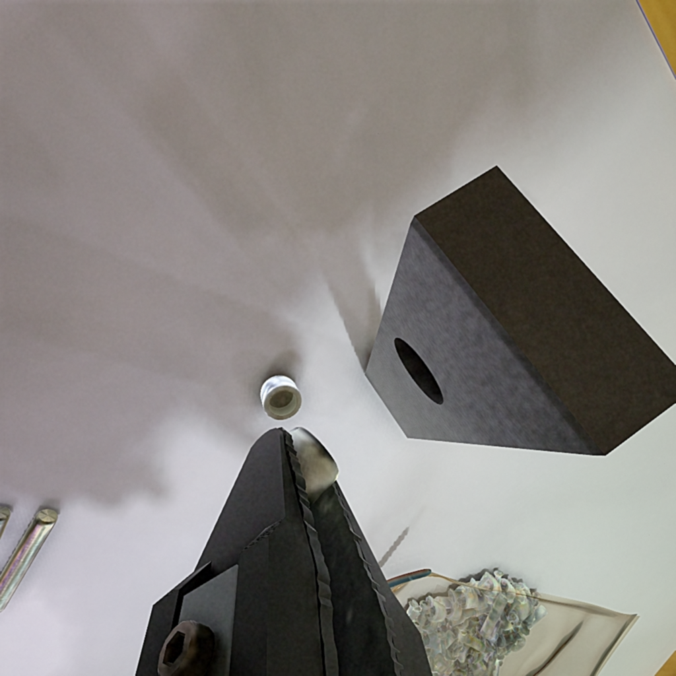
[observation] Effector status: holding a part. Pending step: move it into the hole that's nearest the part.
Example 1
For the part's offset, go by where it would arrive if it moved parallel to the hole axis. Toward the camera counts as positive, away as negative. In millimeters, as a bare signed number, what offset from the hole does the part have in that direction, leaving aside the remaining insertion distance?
-6.4
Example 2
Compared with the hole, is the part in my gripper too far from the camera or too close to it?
It's too far from the camera.
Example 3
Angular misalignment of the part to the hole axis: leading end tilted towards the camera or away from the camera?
Away
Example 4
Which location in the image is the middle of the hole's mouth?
(417, 371)
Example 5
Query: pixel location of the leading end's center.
(320, 447)
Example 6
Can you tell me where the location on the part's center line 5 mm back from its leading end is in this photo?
(303, 463)
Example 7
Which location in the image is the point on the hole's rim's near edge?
(425, 364)
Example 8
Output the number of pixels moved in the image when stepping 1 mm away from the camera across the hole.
1.1
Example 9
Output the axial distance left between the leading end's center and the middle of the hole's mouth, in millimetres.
26.9 mm
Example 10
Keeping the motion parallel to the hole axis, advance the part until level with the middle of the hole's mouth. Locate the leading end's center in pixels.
(417, 382)
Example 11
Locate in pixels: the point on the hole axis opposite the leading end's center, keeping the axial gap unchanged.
(313, 440)
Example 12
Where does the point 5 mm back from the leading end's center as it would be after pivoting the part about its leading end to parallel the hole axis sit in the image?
(301, 460)
